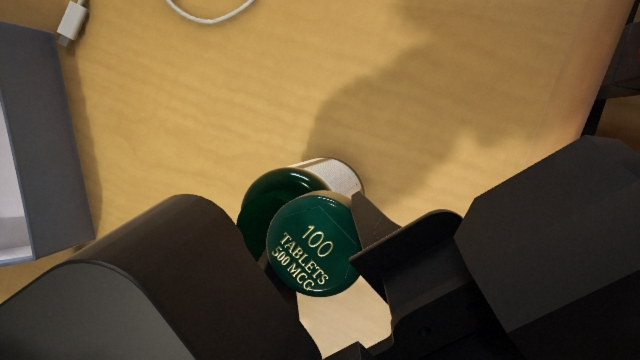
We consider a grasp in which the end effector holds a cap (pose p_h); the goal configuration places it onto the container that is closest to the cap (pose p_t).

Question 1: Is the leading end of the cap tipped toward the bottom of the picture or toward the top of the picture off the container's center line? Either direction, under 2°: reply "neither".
neither
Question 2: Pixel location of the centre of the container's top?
(268, 230)
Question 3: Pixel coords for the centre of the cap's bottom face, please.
(325, 237)
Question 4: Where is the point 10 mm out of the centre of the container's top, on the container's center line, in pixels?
(259, 236)
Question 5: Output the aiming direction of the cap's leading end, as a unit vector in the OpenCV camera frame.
[0.24, -0.11, 0.96]
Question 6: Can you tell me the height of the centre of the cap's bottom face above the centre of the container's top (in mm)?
4.5 mm
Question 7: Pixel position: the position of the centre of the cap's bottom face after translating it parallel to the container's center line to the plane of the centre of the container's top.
(328, 234)
